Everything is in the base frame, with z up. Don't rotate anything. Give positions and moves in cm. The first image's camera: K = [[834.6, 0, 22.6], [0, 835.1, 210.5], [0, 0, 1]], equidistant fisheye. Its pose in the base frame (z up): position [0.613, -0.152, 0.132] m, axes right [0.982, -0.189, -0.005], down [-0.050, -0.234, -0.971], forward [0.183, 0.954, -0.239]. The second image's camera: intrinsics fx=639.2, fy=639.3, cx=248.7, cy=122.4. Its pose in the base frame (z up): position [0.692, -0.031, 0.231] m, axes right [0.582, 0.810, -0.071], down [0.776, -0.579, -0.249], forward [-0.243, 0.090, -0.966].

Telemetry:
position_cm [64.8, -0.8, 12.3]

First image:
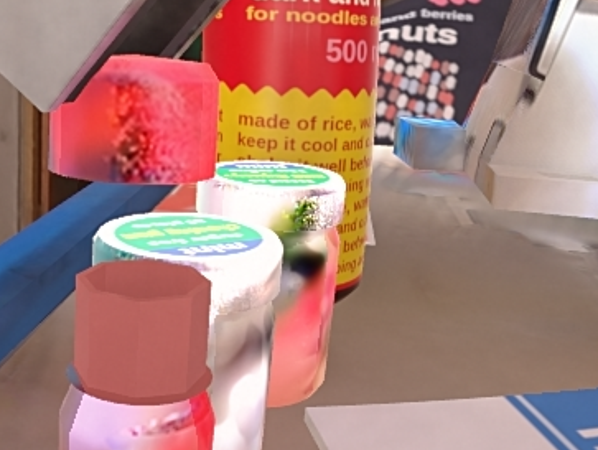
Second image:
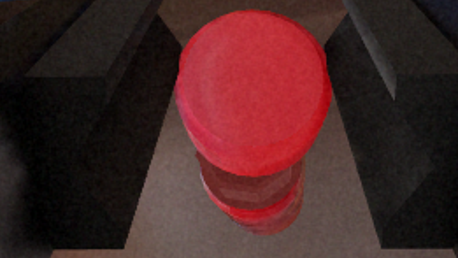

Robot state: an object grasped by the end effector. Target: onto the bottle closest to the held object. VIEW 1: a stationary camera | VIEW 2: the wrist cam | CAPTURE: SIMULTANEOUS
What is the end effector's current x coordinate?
64.8 cm
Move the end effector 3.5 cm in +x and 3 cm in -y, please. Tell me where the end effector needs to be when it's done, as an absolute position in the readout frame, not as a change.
[68.3, -3.8, 12.3]
